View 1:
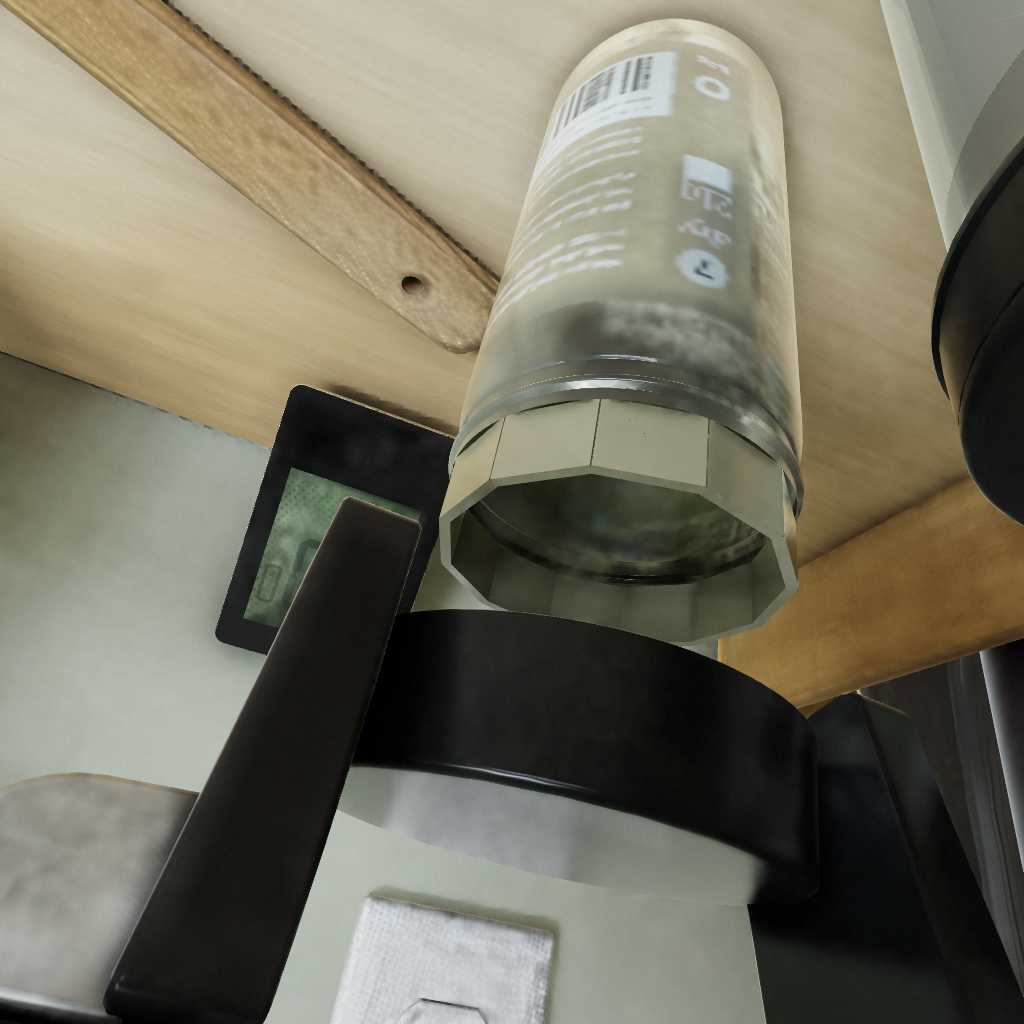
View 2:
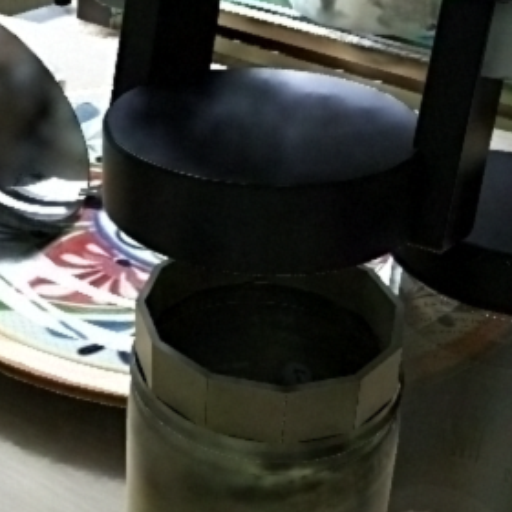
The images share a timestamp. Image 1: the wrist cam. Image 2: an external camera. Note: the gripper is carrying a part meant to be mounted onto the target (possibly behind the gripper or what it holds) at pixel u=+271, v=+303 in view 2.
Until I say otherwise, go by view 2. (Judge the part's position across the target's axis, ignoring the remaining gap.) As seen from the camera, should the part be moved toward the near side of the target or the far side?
near

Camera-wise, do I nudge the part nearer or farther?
nearer

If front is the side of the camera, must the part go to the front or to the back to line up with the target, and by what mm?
To the front, 1.9 mm.

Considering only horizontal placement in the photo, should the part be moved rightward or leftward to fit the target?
It should be moved rightward.

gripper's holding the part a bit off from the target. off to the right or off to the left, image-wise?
to the left
